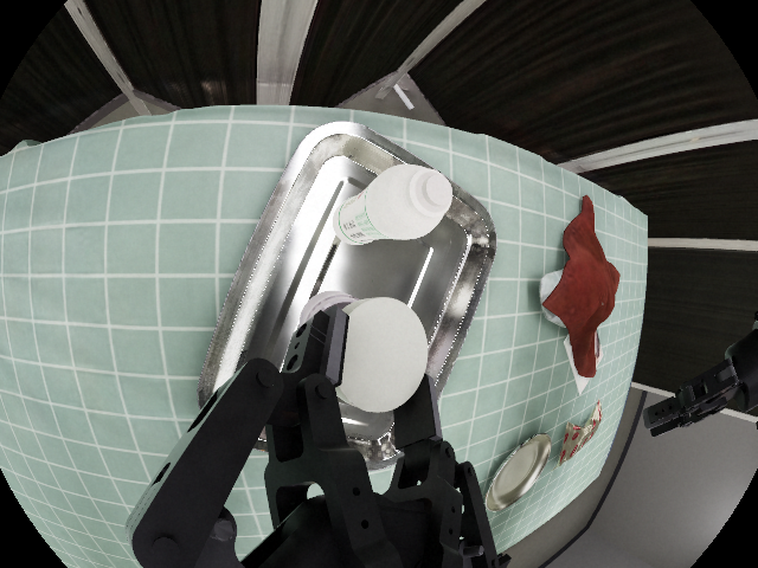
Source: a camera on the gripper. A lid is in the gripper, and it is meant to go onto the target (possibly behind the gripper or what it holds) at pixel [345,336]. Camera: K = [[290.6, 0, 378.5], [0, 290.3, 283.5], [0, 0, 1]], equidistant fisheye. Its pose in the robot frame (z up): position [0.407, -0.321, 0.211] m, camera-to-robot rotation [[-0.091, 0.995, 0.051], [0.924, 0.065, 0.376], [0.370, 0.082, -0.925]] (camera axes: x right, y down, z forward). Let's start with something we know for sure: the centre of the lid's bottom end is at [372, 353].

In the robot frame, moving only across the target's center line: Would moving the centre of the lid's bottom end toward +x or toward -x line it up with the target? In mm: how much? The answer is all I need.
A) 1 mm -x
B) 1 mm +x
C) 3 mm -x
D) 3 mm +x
B

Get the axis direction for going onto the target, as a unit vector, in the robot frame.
[0.00, 0.00, -1.00]

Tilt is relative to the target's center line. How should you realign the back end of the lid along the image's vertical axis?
Tilt it down

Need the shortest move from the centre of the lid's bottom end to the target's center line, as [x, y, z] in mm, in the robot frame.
[1.4, -2.3, 0.0]

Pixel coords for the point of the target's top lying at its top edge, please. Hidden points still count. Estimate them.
[344, 298]

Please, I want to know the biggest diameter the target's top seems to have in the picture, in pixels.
75 px

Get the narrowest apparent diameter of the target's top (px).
70 px

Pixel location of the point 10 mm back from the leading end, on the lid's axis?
[384, 355]

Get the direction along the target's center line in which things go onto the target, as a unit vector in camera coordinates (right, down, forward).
[-0.37, -0.08, 0.93]

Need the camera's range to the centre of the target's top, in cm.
17.5 cm

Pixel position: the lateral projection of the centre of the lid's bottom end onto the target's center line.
[367, 356]

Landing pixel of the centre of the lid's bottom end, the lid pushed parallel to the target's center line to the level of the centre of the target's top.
[349, 334]
